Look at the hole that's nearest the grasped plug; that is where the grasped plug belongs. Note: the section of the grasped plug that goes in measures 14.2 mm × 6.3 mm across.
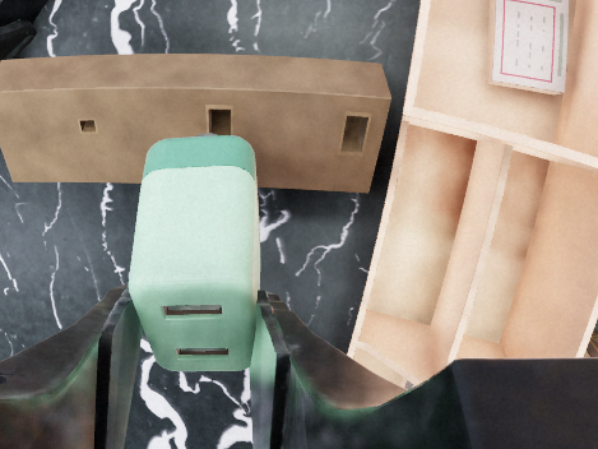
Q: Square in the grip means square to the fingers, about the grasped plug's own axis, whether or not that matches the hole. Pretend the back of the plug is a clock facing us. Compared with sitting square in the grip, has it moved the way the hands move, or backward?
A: It has moved backward, 6°.
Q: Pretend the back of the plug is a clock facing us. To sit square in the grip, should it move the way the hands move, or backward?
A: It should move the way the hands move, 6°.
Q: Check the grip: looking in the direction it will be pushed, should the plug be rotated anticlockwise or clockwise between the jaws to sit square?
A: It should be rotated clockwise between the jaws.
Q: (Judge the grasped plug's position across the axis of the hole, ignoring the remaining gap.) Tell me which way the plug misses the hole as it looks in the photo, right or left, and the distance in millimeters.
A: Left, 2.4 millimeters
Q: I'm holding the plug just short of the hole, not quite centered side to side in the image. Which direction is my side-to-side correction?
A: Rightward.
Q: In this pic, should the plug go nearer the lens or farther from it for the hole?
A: Farther
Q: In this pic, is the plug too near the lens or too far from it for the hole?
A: Too near
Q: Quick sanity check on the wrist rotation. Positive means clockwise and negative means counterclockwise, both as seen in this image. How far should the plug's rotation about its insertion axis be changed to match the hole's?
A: 5°
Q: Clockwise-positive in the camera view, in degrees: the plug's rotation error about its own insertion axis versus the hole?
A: -5°
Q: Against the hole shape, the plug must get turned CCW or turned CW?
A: CW
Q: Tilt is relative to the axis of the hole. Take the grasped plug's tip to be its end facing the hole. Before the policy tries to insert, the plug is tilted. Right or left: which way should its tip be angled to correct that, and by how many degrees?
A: Right, 2 degrees
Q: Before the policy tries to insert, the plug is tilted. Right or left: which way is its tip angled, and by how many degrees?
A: Left, 2 degrees
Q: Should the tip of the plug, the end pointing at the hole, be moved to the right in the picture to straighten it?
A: Yes
